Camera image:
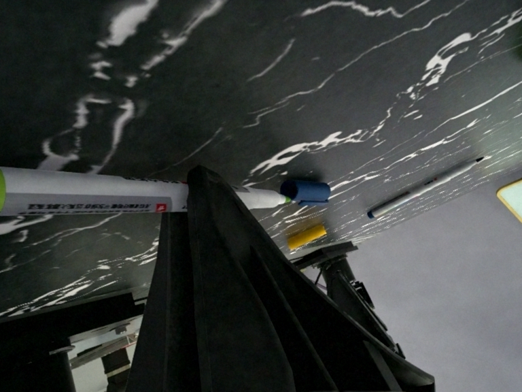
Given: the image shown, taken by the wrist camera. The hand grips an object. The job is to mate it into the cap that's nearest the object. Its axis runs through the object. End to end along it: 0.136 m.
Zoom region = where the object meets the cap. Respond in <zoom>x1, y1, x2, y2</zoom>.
<zoom>230, 150, 330, 250</zoom>
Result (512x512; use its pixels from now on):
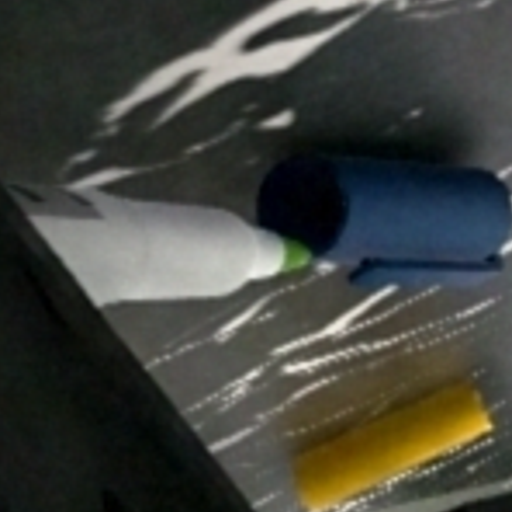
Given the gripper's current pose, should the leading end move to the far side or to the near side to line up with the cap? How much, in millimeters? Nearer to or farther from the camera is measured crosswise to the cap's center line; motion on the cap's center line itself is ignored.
Far side, 2.0 mm
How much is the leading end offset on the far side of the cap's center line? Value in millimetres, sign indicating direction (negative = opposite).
-2.0
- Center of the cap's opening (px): (301, 207)
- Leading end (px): (306, 255)
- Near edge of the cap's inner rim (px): (342, 209)
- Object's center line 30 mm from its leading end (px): (134, 250)
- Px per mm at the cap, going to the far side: 8.7
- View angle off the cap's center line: 30 degrees
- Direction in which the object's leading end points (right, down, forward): [0.55, 0.02, 0.83]
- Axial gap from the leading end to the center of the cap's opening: 2.2 mm
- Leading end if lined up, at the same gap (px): (290, 207)
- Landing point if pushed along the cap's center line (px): (317, 255)
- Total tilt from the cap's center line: 0 degrees
